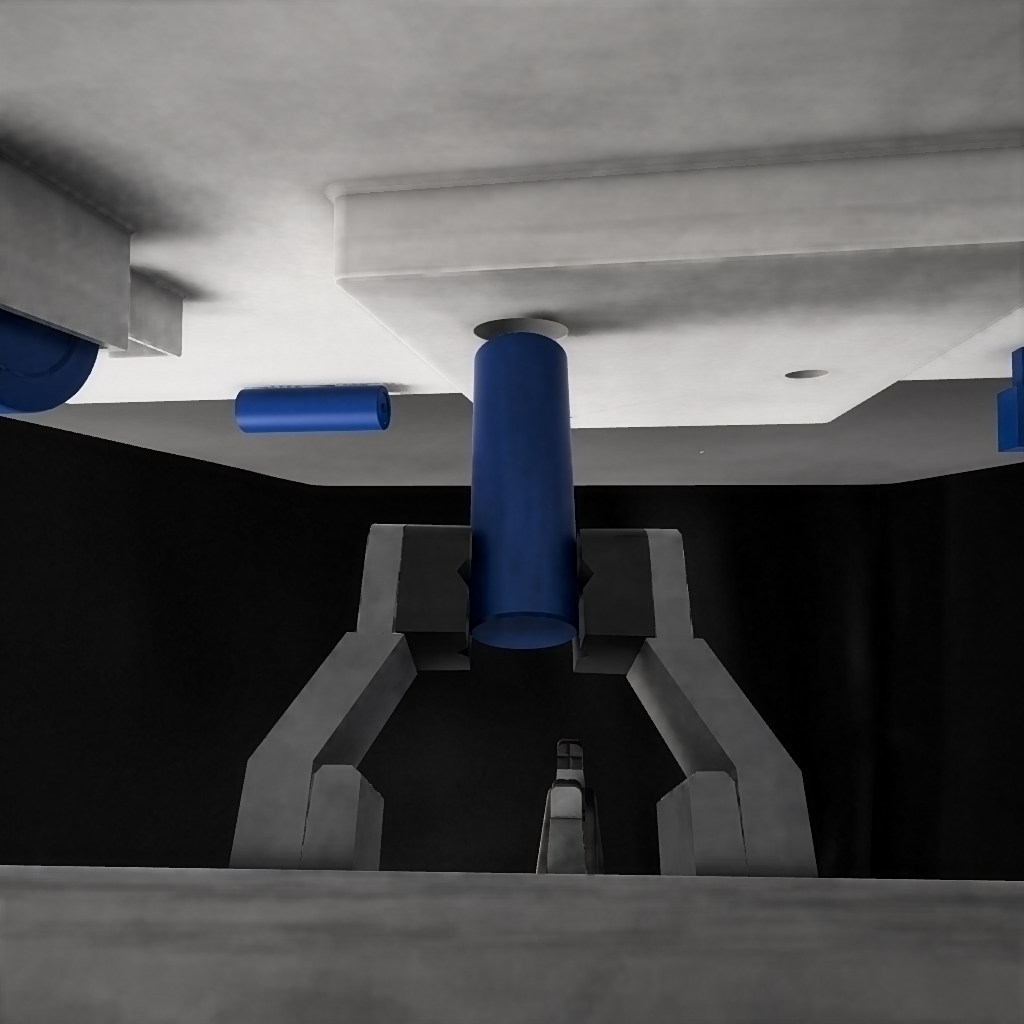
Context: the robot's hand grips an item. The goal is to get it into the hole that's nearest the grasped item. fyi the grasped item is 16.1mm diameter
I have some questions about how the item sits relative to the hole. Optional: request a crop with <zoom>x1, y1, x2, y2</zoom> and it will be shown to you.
<zoom>350, 280, 800, 730</zoom>
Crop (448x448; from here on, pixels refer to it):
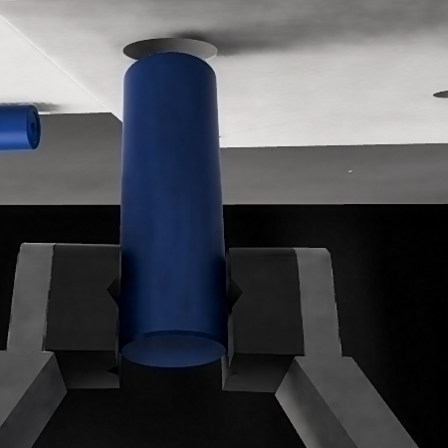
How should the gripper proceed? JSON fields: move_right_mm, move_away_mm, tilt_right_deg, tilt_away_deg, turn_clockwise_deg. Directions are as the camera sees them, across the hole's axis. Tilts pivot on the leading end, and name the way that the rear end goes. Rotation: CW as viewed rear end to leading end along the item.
{"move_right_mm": 0.0, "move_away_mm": 4.8, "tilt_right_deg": -1, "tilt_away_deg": 25, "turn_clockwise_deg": 0}
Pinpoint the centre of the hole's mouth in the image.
(170, 52)
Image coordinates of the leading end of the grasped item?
(169, 80)
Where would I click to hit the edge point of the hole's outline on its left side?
(123, 52)
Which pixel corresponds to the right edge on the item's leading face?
(216, 79)
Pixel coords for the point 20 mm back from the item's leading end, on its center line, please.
(171, 179)
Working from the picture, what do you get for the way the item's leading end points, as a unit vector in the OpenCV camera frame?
[-0.01, -0.89, 0.45]
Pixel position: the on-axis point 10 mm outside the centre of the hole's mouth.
(170, 107)
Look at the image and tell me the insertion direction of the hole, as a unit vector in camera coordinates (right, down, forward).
[0.00, -1.00, 0.04]
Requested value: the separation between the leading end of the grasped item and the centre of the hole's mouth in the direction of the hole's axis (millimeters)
6
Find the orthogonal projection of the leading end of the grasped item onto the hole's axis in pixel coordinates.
(170, 86)
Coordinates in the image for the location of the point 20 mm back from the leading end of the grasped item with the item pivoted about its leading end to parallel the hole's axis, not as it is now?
(169, 195)
